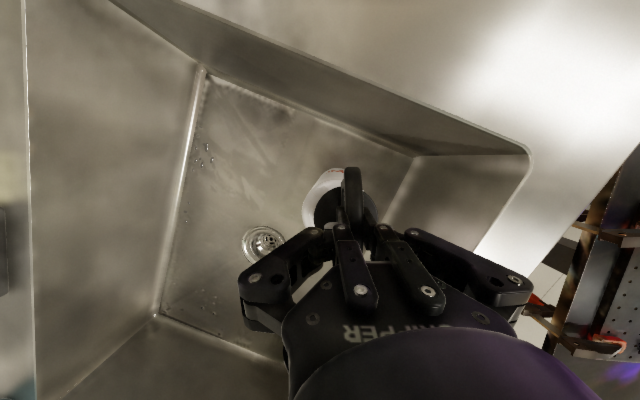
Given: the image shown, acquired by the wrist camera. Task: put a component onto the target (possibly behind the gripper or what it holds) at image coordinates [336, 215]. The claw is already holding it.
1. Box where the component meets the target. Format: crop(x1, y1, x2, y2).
crop(280, 130, 430, 280)
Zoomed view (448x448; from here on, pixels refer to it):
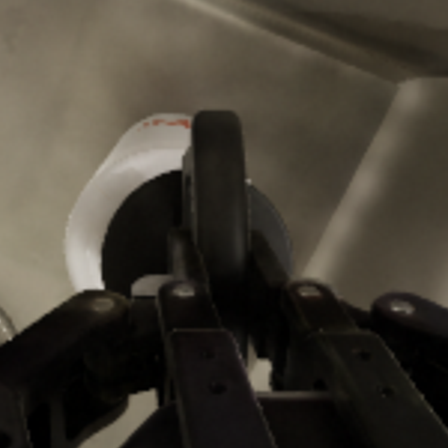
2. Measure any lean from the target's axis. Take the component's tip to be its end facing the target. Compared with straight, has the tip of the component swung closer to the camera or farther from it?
farther
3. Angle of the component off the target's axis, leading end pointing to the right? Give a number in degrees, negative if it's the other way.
-6.8
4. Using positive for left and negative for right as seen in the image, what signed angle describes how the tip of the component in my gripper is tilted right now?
6.8°
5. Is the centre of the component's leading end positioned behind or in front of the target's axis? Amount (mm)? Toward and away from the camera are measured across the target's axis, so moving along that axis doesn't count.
4.8 mm in front
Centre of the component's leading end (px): (189, 260)
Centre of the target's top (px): (168, 255)
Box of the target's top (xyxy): [68, 155, 269, 345]
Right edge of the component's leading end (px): (278, 257)
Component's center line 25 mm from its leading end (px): (199, 263)
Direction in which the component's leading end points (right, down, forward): [-0.02, 0.05, 1.00]
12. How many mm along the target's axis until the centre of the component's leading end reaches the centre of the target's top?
Unclear from this far: roughly 3 to 28 mm. A closer look would settle it.
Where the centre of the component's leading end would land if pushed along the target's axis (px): (187, 244)
